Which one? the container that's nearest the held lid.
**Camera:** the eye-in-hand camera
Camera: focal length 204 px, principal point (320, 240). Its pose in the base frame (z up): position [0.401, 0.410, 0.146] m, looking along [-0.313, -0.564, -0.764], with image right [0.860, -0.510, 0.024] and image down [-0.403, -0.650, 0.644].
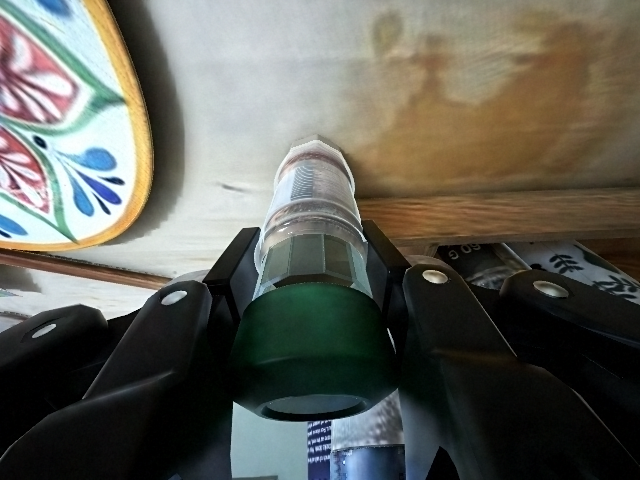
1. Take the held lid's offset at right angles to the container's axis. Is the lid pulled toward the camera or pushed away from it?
pushed
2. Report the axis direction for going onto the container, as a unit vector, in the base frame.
[0.00, 0.00, -1.00]
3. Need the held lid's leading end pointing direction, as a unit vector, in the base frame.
[-0.02, 0.01, -1.00]
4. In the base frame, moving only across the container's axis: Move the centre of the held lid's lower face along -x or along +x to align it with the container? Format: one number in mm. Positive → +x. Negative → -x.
2
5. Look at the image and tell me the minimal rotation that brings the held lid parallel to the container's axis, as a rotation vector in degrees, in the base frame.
[-1, -1, 0]
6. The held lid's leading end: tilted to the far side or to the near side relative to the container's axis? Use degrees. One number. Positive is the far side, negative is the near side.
0
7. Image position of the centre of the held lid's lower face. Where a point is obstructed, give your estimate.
(312, 324)
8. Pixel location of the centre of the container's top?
(313, 309)
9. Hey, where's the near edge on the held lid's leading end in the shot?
(312, 281)
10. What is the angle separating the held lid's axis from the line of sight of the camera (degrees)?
63 degrees
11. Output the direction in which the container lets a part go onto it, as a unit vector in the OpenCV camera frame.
[-0.02, -0.64, 0.76]
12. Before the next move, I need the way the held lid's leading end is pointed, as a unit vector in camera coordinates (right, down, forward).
[-0.05, -0.64, 0.76]
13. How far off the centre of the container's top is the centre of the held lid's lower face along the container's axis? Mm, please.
3 mm
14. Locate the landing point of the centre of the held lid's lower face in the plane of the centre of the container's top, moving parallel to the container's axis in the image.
(312, 315)
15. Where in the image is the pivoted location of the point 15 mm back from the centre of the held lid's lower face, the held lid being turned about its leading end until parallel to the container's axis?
(312, 385)
